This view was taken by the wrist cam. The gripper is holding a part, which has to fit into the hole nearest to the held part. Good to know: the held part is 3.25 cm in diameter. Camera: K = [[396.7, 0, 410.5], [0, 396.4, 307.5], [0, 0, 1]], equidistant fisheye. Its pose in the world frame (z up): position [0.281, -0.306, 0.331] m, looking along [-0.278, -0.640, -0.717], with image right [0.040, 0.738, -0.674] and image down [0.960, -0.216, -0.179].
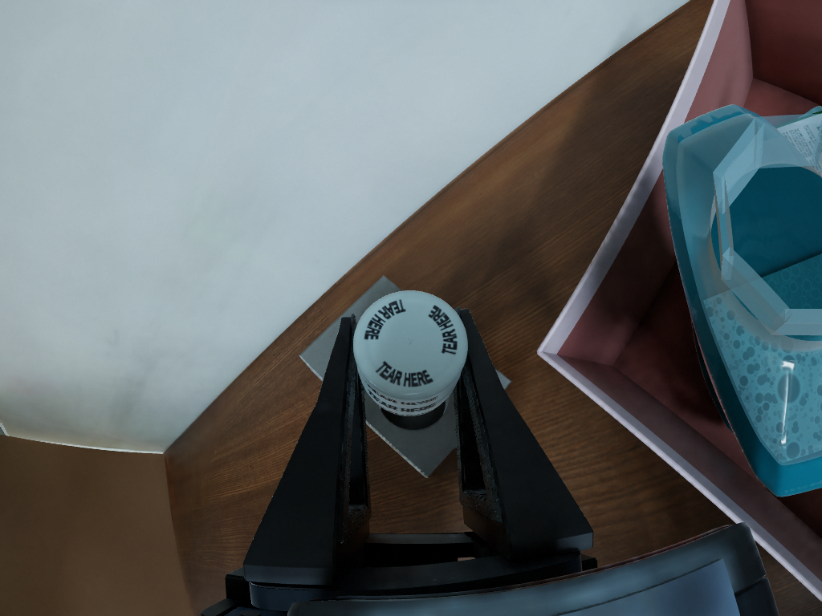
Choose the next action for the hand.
Shift the part 2.3 mm to the right and 2.7 mm toward the top of the picture. Then guide it straight in.
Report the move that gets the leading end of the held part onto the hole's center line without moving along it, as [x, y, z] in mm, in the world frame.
[-2.5, 1.5, -1.9]
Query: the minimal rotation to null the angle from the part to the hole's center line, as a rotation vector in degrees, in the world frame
[0, -1, 1]
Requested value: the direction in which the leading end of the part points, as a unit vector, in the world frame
[0.12, -0.69, -0.72]
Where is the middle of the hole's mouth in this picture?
(413, 394)
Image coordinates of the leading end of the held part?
(409, 370)
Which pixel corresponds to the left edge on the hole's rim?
(377, 394)
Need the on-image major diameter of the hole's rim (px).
72
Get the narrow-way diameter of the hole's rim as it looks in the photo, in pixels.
69
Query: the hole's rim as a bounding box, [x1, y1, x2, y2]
[377, 360, 449, 430]
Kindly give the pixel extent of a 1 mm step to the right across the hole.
2.1
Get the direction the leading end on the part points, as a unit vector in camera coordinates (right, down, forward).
[-0.02, 0.39, 0.92]
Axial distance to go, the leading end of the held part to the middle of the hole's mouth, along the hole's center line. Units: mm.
Unclear when looking along the axis: about 50 to 69 mm. A look from the side would help.
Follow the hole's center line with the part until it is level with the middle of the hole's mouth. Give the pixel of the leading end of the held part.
(408, 399)
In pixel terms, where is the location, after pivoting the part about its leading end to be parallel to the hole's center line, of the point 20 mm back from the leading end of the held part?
(409, 353)
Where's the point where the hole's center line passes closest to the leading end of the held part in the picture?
(415, 363)
